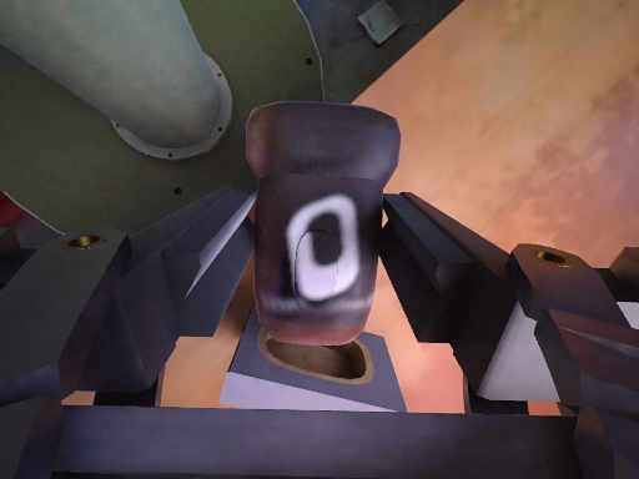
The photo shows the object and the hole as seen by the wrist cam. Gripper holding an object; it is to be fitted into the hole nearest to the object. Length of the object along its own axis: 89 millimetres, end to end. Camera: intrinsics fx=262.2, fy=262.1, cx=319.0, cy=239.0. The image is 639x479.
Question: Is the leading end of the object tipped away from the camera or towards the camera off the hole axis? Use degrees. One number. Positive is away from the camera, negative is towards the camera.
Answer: -7
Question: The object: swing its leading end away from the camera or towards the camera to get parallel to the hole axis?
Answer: away
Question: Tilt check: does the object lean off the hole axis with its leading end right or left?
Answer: right
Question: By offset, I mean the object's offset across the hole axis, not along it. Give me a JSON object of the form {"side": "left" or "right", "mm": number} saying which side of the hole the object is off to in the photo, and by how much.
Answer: {"side": "left", "mm": 4}
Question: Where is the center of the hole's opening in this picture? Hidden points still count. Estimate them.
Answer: (317,347)
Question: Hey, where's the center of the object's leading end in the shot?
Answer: (311,336)
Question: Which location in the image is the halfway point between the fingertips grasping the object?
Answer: (317,215)
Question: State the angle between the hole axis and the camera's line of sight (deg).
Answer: 48°
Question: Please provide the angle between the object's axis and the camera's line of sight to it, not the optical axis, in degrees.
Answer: 58°
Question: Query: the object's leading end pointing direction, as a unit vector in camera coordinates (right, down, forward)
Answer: [-0.06, 0.98, 0.19]
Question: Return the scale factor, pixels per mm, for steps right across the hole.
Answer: 2.3
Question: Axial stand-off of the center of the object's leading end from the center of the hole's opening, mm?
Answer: 5 mm
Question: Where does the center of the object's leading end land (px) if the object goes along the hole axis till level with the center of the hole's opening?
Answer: (307,345)
